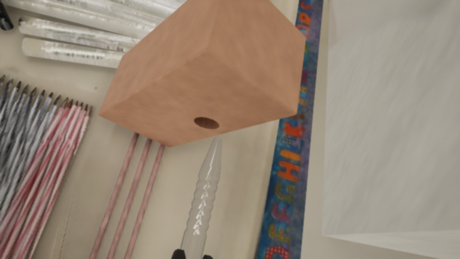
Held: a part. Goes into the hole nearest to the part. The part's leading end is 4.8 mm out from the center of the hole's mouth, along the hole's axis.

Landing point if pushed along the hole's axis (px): (220, 129)
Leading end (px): (218, 138)
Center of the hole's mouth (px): (206, 123)
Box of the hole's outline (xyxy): [193, 117, 219, 129]
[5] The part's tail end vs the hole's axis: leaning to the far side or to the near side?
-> Far side
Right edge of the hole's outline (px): (219, 126)
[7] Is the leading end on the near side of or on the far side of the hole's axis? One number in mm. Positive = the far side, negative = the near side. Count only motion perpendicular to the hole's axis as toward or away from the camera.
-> 2.9
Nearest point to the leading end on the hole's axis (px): (204, 132)
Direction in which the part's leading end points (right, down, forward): [0.21, -0.93, 0.31]
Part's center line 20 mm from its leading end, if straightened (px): (208, 181)
